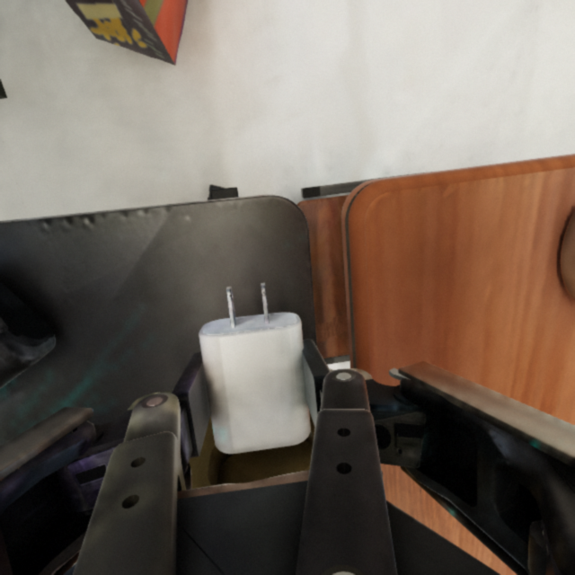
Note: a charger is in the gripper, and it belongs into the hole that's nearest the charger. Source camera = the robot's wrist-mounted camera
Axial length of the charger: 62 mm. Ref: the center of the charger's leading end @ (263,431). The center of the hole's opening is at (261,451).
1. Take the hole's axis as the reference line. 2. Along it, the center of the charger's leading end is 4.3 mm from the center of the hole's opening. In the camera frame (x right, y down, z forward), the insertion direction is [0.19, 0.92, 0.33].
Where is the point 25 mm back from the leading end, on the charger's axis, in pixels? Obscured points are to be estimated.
(256,375)

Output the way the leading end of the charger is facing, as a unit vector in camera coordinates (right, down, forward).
[0.09, 0.98, 0.18]

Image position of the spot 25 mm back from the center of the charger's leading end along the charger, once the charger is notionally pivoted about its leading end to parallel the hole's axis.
(249,381)

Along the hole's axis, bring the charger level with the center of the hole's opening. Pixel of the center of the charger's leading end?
(265,439)

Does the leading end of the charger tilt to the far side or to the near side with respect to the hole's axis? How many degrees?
8 degrees to the near side

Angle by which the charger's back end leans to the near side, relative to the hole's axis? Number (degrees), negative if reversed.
-8

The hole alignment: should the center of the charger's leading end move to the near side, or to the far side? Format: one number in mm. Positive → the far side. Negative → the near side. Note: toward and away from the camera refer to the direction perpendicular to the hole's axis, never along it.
-5.2

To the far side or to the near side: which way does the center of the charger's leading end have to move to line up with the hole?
near side

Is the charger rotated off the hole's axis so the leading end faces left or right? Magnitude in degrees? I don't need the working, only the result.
8 degrees left

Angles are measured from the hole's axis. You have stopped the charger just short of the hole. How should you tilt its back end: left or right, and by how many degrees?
Left, 8°

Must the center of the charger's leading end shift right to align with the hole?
no

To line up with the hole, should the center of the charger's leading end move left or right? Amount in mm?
2.9 mm left
